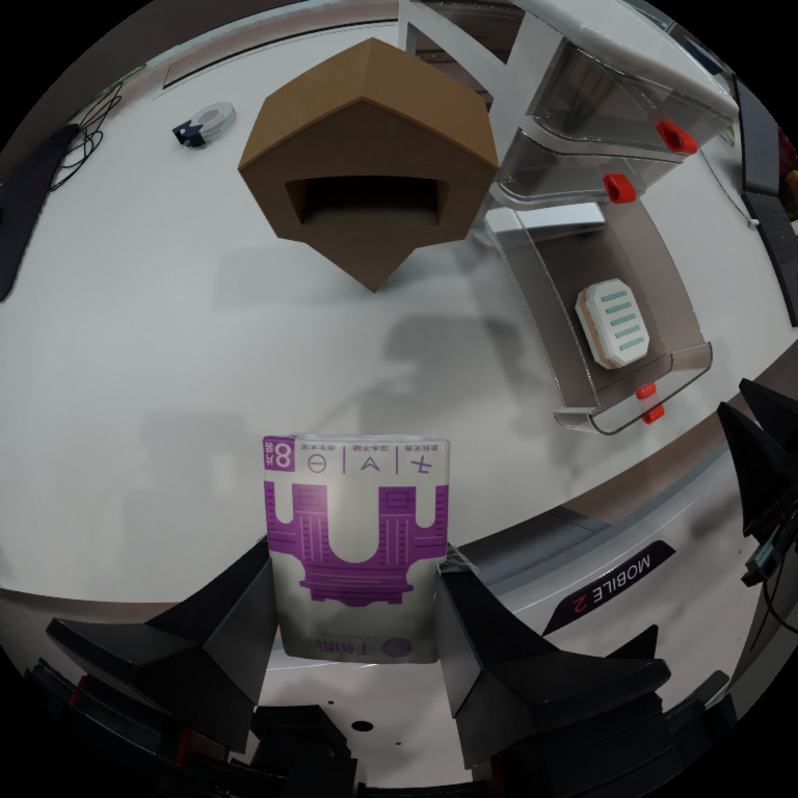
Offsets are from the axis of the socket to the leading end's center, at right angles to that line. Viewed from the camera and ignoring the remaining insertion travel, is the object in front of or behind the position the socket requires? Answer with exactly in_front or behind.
behind
